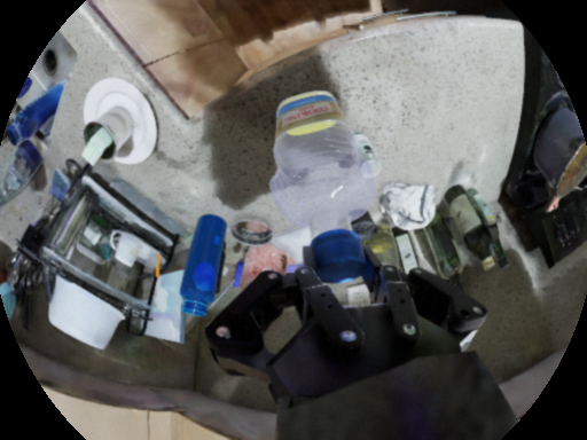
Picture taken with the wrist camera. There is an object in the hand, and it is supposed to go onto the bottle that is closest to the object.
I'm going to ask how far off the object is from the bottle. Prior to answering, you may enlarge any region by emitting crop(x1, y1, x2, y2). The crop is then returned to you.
crop(280, 160, 400, 280)
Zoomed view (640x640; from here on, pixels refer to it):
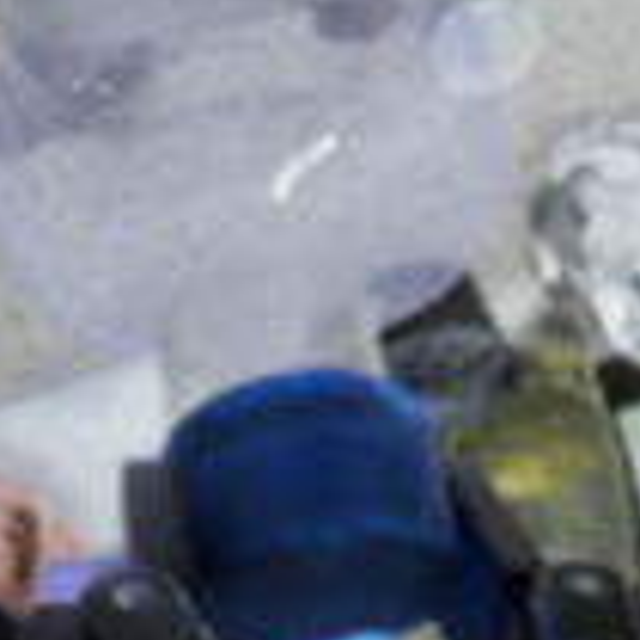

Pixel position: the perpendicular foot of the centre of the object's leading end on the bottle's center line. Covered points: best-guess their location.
(282, 461)

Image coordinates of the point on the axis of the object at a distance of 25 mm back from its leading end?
(316, 599)

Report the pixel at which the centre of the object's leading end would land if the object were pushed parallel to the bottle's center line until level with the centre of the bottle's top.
(289, 404)

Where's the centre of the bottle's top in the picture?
(277, 419)

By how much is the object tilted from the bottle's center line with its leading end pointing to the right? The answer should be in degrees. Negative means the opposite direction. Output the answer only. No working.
-1

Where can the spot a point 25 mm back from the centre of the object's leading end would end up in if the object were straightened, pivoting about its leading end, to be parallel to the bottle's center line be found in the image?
(314, 599)

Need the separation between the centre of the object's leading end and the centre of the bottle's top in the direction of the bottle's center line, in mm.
7.6 mm

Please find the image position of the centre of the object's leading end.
(295, 447)

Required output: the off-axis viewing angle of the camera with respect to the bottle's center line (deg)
58°

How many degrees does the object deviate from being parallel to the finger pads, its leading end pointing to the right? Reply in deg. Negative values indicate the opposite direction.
-2

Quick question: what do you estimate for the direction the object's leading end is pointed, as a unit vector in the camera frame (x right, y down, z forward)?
[-0.02, -0.78, 0.62]

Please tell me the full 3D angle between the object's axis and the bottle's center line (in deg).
1°
